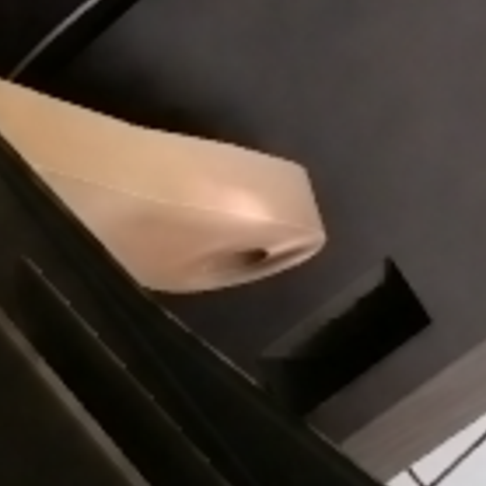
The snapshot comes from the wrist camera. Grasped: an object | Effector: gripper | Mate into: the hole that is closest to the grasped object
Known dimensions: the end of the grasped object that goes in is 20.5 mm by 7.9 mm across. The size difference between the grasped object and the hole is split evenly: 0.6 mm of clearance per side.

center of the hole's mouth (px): (340, 340)
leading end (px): (269, 239)
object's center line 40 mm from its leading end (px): (81, 185)
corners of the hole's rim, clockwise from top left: (253, 357), (389, 254), (433, 322), (292, 424)
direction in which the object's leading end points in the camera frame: [0.60, 0.28, 0.75]
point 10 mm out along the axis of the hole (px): (299, 339)
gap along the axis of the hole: 8.2 mm
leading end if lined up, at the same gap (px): (307, 339)
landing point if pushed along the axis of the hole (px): (302, 243)
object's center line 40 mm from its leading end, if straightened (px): (73, 218)
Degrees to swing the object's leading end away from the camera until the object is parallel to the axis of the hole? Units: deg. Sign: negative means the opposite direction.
-1
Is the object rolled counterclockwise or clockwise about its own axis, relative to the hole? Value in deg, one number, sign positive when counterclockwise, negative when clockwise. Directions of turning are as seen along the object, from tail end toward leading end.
-15
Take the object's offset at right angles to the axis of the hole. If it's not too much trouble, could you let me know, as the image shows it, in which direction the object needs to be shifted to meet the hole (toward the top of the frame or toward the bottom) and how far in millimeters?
Toward the bottom of the frame, 10.9 mm
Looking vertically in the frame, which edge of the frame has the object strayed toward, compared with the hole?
The top edge
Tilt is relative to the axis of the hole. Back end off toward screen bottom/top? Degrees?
Toward screen top, 5°
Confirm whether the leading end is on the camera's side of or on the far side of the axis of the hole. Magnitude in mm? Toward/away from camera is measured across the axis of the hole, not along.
far side, 5.2 mm
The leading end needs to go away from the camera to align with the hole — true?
no
